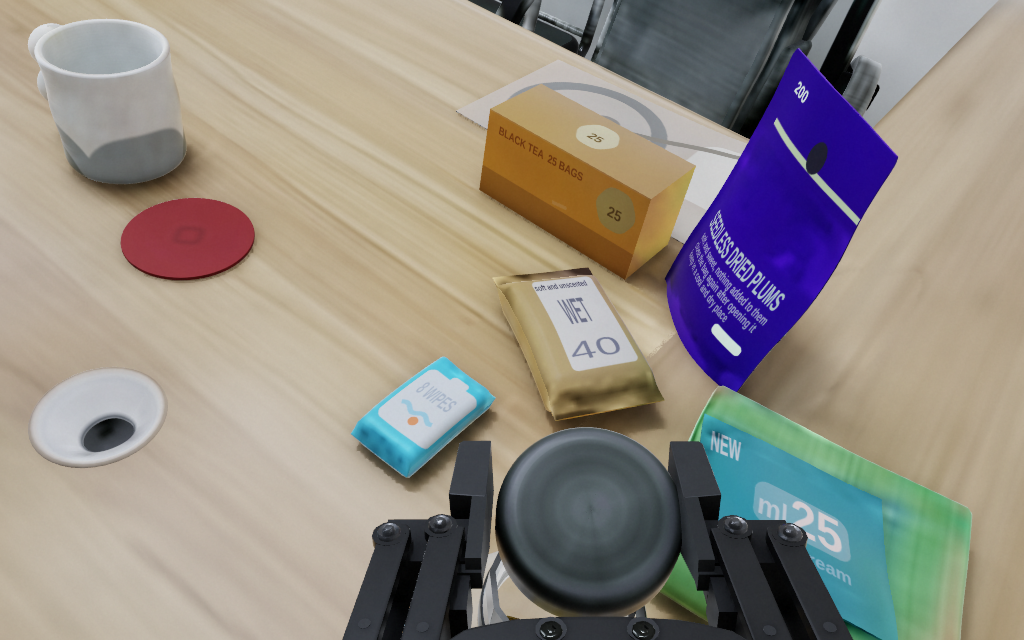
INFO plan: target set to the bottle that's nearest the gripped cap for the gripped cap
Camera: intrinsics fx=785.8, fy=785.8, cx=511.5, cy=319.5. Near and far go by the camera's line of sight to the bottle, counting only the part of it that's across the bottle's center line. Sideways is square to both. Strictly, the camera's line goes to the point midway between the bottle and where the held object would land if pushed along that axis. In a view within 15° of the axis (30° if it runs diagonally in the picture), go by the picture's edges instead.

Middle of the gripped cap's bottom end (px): x=586, y=527
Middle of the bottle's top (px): x=564, y=585
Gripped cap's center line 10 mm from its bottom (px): x=590, y=513
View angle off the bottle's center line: 28.9°
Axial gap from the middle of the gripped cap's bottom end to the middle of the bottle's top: 14 mm
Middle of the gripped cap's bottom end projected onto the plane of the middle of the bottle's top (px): x=574, y=558
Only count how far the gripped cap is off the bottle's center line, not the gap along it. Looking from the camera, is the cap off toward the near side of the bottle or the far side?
Far side
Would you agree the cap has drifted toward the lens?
No
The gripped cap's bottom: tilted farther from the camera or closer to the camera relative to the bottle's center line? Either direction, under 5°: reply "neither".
Farther
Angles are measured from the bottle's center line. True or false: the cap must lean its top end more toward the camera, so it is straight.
False
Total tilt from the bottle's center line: 15.1°
